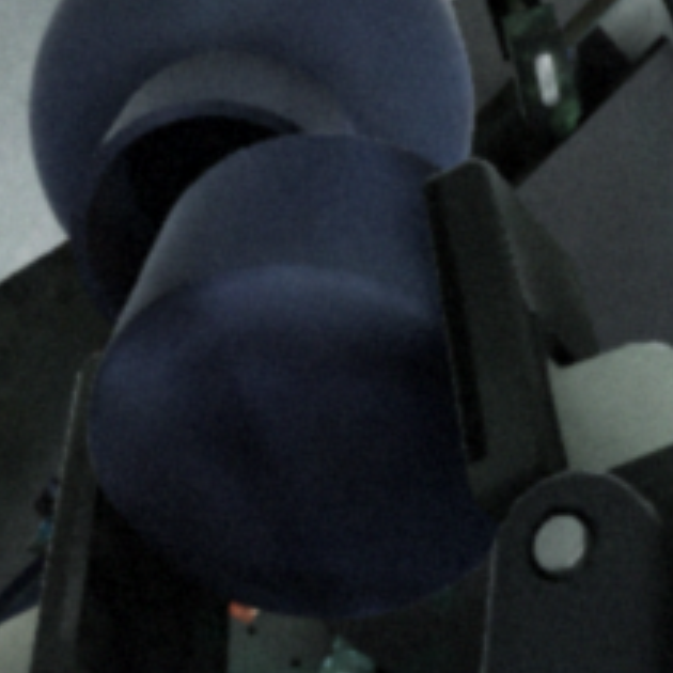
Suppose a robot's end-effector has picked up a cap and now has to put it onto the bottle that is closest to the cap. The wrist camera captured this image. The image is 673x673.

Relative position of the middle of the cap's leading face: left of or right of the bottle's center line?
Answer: right
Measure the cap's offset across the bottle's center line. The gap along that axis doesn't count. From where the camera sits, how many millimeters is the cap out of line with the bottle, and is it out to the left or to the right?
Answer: 15 mm, to the right
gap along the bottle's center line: 10 mm
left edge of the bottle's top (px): (68, 213)
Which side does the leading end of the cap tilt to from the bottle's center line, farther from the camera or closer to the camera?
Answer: closer
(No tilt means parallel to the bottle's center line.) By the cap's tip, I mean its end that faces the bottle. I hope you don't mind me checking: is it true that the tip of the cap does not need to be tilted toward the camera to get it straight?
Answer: Yes
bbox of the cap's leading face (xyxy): [156, 129, 517, 435]
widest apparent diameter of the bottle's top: 293 px
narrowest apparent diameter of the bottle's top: 266 px
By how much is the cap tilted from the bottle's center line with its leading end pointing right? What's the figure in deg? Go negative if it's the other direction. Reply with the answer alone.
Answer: 3
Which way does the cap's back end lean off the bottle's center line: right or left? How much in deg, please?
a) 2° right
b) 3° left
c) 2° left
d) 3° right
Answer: b
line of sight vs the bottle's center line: 26°
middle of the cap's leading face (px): (334, 291)
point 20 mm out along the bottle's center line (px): (192, 319)
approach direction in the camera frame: [0.01, -0.26, 0.96]
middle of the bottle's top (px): (216, 239)
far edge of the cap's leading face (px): (307, 431)
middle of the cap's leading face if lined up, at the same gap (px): (205, 274)
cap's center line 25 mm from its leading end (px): (305, 443)
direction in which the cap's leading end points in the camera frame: [0.10, -0.38, 0.92]
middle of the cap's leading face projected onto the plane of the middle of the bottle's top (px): (337, 254)
